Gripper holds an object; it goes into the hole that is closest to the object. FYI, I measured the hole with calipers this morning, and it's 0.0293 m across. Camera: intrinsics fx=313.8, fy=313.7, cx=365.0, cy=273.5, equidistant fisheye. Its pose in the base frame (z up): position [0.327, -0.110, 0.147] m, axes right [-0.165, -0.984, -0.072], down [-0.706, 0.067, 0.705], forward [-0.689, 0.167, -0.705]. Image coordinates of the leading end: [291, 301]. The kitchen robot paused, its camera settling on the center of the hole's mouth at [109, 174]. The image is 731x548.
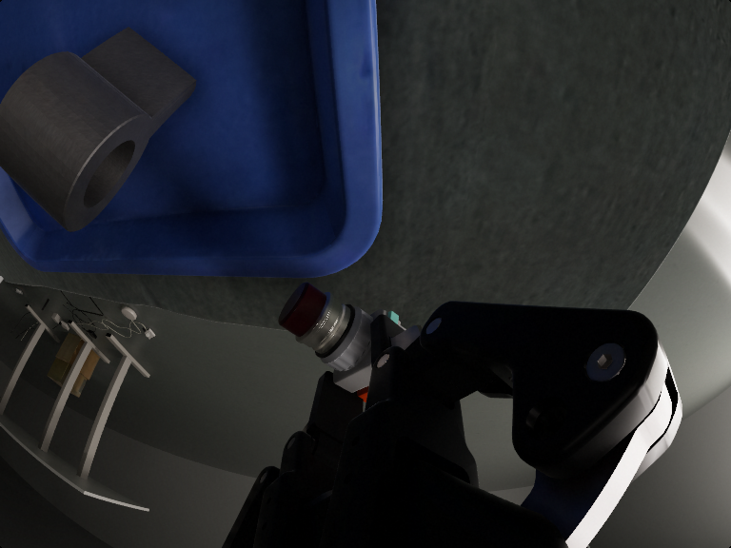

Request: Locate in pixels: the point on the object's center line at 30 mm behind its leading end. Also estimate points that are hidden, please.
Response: [348, 339]
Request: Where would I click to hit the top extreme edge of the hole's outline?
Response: [134, 142]
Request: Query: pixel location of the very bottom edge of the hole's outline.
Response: [86, 208]
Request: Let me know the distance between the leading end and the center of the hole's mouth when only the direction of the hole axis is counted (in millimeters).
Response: 88 mm
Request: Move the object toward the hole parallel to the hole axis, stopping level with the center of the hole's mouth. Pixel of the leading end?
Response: [113, 168]
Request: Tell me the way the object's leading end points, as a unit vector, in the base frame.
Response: [0.75, 0.65, -0.13]
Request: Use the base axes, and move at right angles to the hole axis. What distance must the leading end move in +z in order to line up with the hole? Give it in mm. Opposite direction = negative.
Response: +1
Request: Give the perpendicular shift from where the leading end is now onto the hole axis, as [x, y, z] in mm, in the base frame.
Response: [-1.1, 1.8, 1.5]
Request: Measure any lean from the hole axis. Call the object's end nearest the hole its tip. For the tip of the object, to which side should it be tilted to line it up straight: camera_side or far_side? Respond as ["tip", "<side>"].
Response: ["tip", "camera_side"]
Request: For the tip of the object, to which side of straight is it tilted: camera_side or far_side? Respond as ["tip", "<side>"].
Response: ["tip", "far_side"]
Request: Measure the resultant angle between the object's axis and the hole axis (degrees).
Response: 11°
